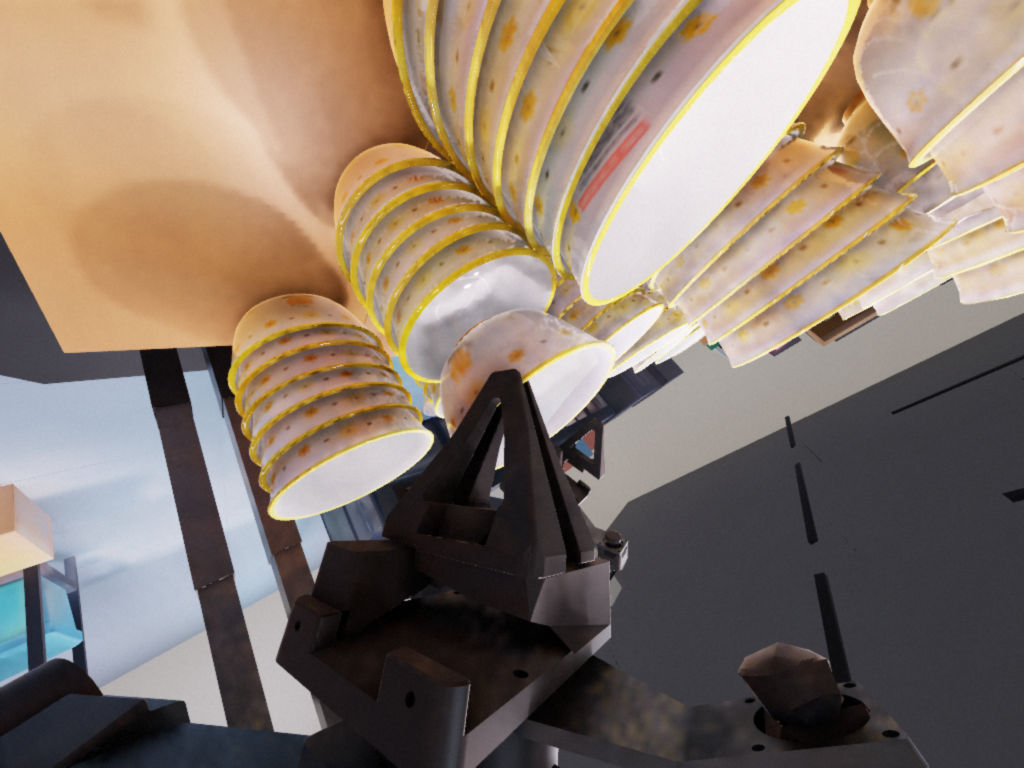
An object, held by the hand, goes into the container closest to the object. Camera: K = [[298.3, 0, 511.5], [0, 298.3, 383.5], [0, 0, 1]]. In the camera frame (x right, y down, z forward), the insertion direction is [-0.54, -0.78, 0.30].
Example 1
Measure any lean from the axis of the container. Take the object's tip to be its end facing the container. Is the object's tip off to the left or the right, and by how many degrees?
The left, 4°
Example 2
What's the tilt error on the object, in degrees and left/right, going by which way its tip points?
4° left
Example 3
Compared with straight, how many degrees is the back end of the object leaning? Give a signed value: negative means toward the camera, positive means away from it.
-8°
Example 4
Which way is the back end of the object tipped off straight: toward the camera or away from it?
The back end is tipped toward the camera.
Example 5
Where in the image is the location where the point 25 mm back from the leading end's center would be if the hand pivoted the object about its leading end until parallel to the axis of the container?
(505, 375)
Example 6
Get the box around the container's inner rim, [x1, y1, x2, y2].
[406, 255, 553, 378]
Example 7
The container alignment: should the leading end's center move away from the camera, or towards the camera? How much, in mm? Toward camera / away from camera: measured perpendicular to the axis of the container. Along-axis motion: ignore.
15.2 mm towards
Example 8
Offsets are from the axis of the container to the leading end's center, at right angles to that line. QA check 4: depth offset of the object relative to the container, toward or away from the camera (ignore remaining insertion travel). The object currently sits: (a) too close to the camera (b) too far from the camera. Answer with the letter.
b
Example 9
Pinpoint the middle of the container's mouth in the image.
(485, 327)
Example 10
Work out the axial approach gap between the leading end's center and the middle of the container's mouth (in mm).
6.4
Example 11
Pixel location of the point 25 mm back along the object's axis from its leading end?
(506, 372)
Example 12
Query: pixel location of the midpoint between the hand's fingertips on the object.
(509, 374)
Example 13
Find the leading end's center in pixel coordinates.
(487, 348)
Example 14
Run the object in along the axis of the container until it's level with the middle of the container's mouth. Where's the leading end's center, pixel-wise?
(482, 341)
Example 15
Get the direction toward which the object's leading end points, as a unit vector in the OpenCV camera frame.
[-0.56, -0.71, 0.43]
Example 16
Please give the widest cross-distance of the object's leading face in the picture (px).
84
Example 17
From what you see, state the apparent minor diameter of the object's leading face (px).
48
